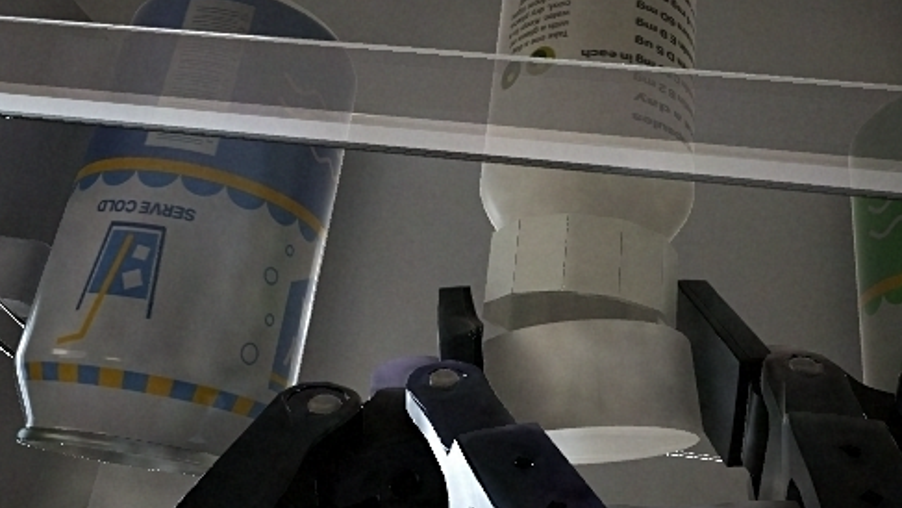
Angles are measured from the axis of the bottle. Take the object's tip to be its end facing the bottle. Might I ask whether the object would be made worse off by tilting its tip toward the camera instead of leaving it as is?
No

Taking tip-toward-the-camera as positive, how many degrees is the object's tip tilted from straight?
-2 degrees

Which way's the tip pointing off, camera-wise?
Away from the camera.

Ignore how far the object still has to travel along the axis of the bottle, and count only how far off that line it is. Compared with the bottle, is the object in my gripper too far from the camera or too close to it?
It's too far from the camera.

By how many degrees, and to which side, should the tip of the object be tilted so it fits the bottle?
10° to the right

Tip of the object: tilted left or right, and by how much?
Left by 10°

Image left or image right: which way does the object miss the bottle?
Image right

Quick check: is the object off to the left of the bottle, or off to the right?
It's off to the right.
